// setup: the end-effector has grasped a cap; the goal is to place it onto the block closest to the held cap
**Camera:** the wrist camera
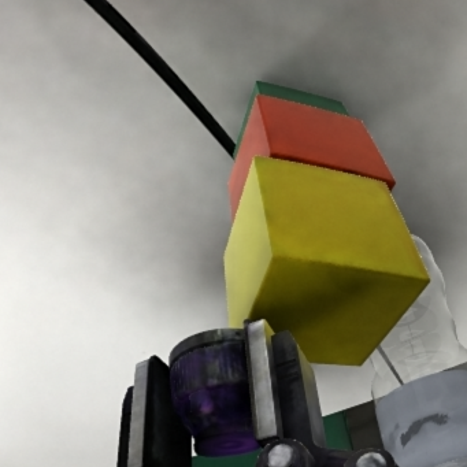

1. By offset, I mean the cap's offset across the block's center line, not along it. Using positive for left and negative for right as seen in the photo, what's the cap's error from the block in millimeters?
+34.0 mm
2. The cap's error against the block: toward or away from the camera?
Away
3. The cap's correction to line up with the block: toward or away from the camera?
Toward
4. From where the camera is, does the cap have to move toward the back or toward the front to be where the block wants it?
front
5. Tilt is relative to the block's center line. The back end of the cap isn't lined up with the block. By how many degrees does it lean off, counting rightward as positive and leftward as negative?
+2°
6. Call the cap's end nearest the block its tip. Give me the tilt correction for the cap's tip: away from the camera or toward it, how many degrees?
Away from the camera, 4°
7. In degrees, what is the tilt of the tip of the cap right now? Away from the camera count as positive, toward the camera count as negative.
-4°
